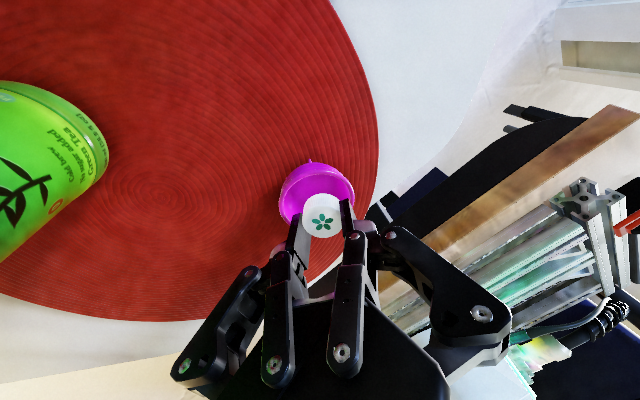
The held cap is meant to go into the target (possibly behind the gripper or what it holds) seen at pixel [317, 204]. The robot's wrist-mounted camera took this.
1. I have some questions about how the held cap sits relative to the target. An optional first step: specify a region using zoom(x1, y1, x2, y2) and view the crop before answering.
zoom(250, 150, 400, 300)
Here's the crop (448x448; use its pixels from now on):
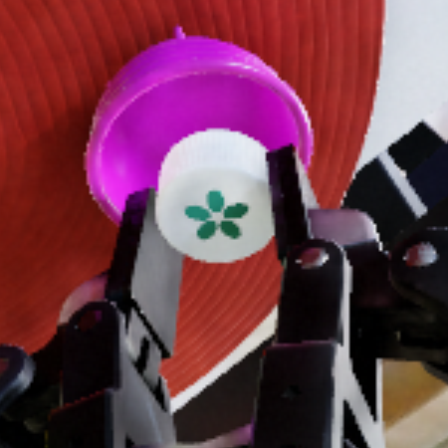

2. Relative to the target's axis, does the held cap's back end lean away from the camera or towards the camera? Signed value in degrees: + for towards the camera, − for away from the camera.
6

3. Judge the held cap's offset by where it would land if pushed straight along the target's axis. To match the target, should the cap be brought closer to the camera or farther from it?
Closer

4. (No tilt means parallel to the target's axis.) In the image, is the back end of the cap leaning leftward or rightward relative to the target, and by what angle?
Leftward, 11°

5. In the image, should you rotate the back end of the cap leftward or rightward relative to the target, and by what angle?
Rightward, 11°
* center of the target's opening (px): (203, 163)
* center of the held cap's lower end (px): (218, 178)
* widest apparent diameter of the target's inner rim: 206 px
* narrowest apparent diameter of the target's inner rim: 162 px
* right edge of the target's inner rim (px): (301, 132)
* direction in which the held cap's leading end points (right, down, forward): [0.03, -0.53, 0.84]
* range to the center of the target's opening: 17.8 cm
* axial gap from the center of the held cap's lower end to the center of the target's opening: 5.7 mm
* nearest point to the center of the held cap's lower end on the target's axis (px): (207, 177)
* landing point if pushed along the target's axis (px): (214, 164)
